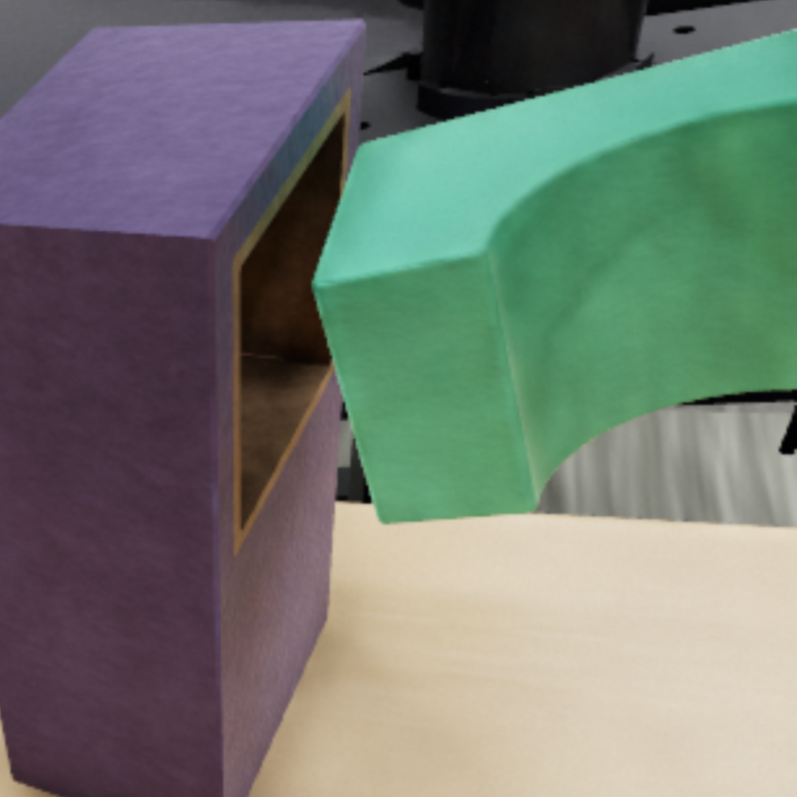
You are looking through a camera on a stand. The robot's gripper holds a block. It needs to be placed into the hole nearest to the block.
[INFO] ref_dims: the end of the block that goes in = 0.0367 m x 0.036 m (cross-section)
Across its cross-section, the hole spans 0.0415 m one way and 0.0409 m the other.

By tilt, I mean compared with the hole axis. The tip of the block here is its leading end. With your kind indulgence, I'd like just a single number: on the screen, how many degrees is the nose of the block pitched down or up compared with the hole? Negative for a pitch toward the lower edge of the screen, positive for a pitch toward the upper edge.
-17°
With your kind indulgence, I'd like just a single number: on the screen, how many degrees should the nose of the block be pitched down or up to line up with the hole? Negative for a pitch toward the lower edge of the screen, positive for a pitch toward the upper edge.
+17°
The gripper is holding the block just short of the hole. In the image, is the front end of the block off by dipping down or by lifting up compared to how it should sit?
down
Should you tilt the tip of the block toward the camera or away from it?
toward
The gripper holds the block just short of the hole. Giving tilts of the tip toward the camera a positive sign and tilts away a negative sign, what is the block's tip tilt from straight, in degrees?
-2°
